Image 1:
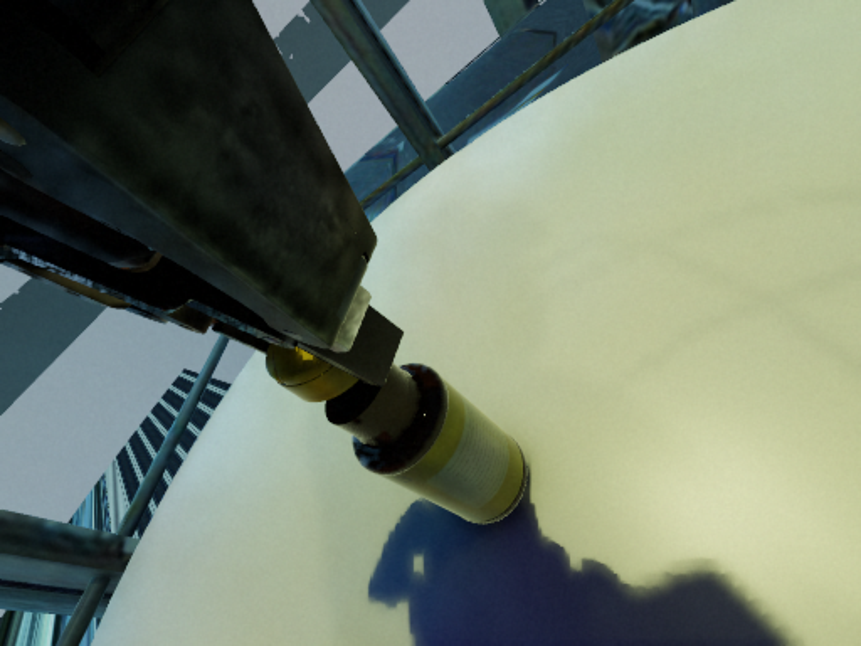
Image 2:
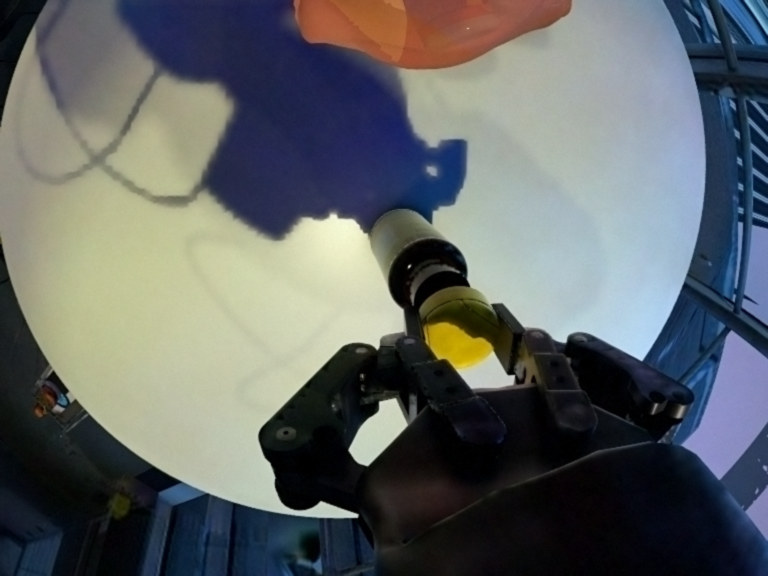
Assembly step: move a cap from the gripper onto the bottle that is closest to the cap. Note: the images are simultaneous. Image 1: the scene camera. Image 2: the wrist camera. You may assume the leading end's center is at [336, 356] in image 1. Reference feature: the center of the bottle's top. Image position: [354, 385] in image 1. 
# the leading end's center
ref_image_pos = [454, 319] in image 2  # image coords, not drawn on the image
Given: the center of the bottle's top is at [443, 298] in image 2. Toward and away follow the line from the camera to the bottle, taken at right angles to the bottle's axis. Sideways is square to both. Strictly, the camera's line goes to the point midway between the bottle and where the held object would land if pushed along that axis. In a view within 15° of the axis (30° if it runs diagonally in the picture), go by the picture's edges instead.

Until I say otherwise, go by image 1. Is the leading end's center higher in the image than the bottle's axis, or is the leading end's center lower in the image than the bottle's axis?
higher
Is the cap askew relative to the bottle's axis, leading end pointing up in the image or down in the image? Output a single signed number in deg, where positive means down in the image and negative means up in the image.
7
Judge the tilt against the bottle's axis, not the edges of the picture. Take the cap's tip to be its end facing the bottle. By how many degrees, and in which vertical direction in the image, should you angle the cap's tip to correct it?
7° up
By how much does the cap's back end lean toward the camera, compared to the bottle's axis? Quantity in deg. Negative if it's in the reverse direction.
8
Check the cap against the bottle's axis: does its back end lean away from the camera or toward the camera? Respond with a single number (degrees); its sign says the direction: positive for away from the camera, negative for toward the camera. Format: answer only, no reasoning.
-8
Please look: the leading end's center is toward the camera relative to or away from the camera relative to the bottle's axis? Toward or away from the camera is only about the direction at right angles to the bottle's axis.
away
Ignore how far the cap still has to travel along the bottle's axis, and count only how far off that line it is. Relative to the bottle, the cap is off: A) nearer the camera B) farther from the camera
B
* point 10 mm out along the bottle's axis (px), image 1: [335, 372]
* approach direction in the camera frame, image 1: [0.59, 0.58, 0.57]
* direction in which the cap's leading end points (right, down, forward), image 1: [0.43, 0.64, 0.63]
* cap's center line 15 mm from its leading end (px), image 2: [460, 338]
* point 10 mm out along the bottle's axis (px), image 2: [449, 308]
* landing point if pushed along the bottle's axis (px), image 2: [446, 307]
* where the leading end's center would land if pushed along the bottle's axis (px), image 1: [358, 371]
